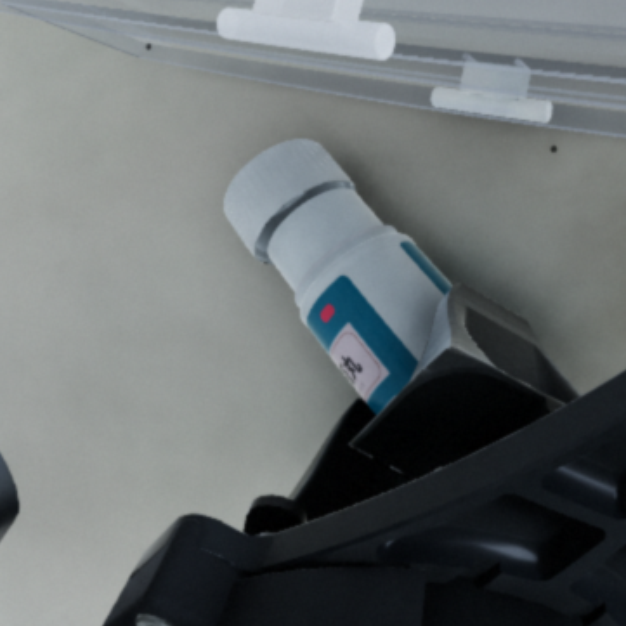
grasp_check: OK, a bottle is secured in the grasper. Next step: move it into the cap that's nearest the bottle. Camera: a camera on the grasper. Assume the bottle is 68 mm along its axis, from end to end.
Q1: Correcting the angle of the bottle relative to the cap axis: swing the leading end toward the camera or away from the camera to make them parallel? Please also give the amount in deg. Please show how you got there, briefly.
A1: Leading end at [314, 227]
30 mm back along its center line: [378, 305]
If it were straight, that would be at [378, 305]
The difference has a component of 0.3 px toward the camera
At about 1.11 px/mm, that's 0.3 / 1.11 = 0.3 mm
Its back end leans asin(0.3 / 30) = 1° that way, so its leading end points away from the camera
So: 1 degree toward

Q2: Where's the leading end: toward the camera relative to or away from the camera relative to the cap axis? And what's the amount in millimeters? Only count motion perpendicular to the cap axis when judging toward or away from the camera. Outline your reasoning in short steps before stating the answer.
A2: Leading end at [314, 227], cap at [306, 224]
Gap along the axis ≈ 2.9 mm
Pushed straight in, it lands at [308, 219]
Its miss has a component of 2.2 px toward the camera
Scale that way ≈ 1.55 px/mm
Offset = 2.2 / 1.55 = 1.4 mm
So: 1.4 mm toward
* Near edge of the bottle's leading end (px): [298, 206]
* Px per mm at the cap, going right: 3.5
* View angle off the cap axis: 64 degrees
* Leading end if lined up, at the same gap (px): [312, 231]
